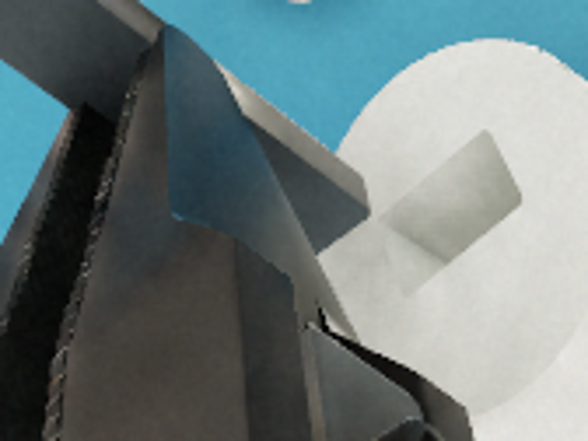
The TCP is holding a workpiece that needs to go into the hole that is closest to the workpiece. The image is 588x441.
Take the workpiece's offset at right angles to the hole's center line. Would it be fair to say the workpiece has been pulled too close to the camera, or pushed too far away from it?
pushed
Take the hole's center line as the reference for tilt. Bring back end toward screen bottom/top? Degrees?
Toward screen bottom, 4.3°
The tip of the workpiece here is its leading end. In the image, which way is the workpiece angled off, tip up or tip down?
Tip down
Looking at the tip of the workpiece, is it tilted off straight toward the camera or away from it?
Toward
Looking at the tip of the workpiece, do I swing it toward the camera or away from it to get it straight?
Away
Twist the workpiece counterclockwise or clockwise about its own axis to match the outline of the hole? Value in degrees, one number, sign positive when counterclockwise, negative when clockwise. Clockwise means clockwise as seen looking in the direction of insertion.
3.8
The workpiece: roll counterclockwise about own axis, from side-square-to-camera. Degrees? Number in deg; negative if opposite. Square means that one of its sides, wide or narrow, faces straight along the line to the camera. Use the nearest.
-33.7
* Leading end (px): (332, 226)
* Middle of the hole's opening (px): (446, 211)
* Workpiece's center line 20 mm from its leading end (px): (181, 114)
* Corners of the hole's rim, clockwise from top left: (375, 219), (487, 125), (525, 201), (403, 300)
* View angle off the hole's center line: 43.5 deg
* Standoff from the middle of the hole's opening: 7.4 mm
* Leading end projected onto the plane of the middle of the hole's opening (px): (383, 257)
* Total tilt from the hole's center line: 5.2 deg
